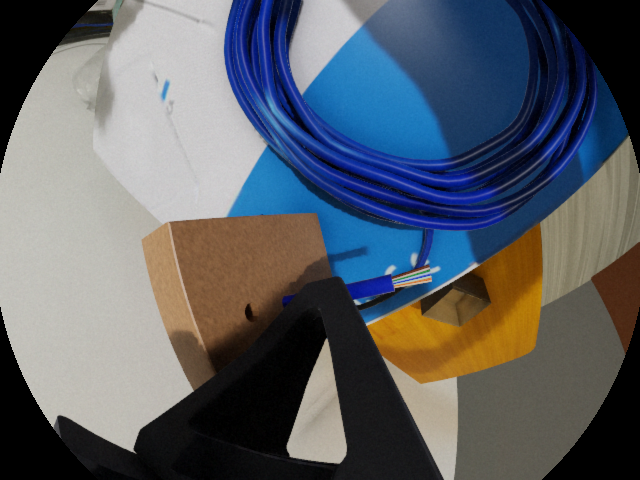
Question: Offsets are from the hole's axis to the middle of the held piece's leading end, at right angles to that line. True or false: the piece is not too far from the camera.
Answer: False
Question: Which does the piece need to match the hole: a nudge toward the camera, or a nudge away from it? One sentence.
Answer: It needs a nudge toward the camera.
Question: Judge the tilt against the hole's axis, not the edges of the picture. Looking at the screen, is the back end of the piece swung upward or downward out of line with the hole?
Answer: upward
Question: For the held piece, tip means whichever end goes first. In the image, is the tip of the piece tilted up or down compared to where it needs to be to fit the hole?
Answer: down
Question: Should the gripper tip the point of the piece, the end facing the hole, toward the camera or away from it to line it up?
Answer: Away from it
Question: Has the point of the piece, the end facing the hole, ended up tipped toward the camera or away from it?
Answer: Toward the camera
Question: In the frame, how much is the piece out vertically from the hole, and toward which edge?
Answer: 3.1 mm, toward the top edge
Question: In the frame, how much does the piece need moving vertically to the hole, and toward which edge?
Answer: 3.1 mm, toward the bottom edge
